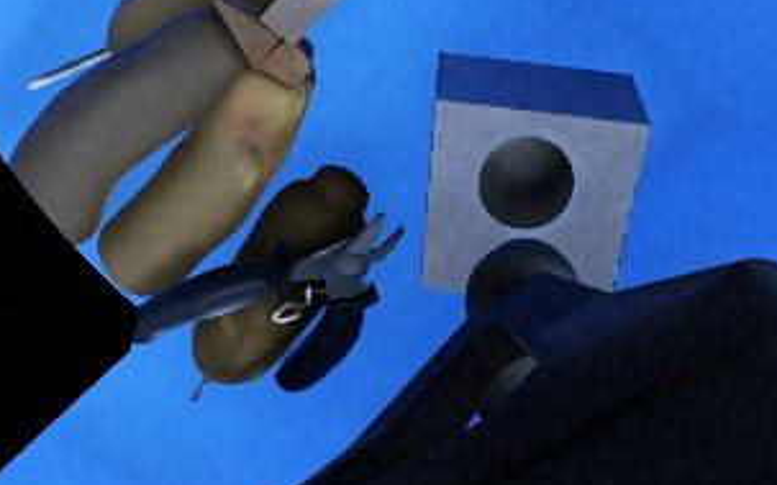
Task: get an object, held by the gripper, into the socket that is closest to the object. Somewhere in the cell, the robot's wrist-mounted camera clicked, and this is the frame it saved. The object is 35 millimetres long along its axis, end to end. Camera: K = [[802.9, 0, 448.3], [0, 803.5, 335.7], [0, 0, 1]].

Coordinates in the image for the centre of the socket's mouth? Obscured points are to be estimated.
(525, 184)
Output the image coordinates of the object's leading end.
(525, 275)
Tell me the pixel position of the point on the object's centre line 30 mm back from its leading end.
(517, 370)
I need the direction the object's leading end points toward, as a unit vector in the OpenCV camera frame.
[0.12, -0.50, 0.86]
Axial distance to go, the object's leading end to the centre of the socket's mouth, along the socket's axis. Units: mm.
46.7 mm
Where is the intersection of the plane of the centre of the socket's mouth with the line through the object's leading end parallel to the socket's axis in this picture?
(531, 181)
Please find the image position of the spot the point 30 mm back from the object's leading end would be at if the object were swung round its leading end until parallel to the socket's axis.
(520, 372)
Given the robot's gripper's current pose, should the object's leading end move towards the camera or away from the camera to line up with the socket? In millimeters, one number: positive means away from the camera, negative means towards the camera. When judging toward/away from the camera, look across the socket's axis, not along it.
0.6
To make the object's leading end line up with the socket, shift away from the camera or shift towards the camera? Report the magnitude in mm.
away, 0.6 mm
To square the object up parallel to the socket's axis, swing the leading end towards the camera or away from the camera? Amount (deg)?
towards, 1°
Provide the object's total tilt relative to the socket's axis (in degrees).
1°
